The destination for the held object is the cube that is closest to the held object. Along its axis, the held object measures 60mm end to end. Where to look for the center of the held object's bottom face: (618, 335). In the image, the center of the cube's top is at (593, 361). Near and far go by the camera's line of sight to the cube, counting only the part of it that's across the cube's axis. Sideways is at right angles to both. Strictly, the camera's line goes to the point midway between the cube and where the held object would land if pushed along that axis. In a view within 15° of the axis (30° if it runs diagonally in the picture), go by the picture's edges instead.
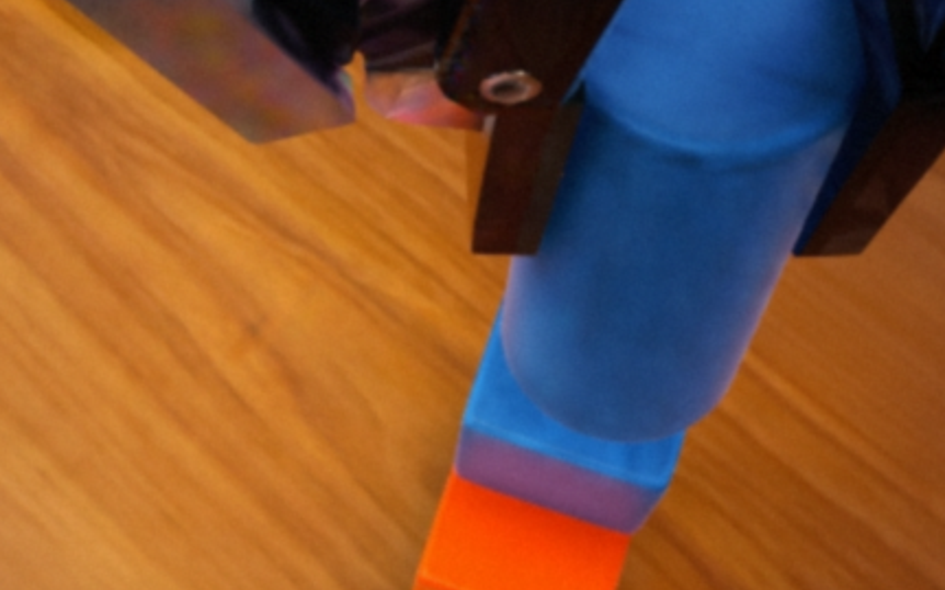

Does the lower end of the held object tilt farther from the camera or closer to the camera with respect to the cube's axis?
Closer
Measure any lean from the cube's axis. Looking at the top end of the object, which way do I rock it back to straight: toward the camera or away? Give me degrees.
Toward the camera, 8.6°
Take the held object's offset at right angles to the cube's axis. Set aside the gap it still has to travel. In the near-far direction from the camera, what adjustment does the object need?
Move it farther from the camera.
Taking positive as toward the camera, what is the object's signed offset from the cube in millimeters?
+3 mm
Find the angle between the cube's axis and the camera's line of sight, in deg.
19.6°
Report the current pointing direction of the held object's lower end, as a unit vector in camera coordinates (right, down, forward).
[0.02, 0.52, 0.85]
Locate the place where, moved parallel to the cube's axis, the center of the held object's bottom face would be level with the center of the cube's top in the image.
(596, 386)
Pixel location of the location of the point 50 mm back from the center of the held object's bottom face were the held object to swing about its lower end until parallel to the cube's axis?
(693, 165)
